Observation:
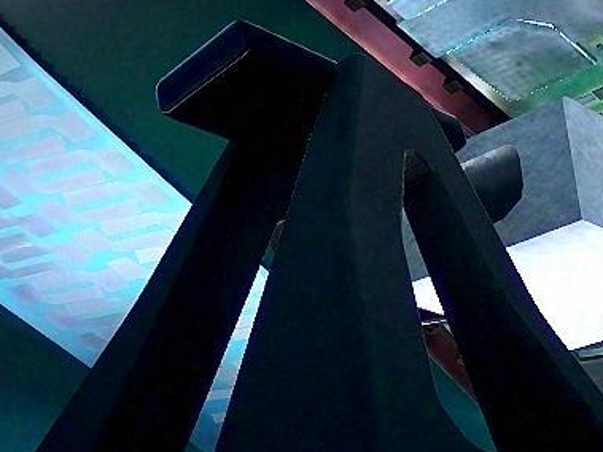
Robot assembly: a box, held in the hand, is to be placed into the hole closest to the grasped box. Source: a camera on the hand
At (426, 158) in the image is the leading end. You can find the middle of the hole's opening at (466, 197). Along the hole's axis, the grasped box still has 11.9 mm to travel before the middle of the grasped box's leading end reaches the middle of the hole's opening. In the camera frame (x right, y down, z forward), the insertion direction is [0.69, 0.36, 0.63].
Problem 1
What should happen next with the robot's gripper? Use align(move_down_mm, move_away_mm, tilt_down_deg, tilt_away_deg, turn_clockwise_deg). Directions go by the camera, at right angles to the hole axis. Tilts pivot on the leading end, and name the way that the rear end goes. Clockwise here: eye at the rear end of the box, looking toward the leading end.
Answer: align(2.9, 0.9, -1, 5, 12)

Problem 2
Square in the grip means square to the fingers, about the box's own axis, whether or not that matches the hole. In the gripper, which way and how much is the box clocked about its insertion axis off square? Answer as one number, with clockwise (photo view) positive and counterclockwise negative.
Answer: -6°

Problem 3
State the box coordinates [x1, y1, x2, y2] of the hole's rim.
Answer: [413, 146, 522, 243]

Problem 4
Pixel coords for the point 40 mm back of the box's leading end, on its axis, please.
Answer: (231, 80)

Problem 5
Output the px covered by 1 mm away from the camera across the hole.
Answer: 4.9

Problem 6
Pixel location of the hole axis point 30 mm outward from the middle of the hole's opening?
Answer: (327, 139)

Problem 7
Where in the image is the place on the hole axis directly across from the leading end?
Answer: (414, 175)

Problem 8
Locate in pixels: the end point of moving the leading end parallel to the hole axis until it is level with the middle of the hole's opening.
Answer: (477, 180)

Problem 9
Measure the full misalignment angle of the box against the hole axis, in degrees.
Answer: 5°
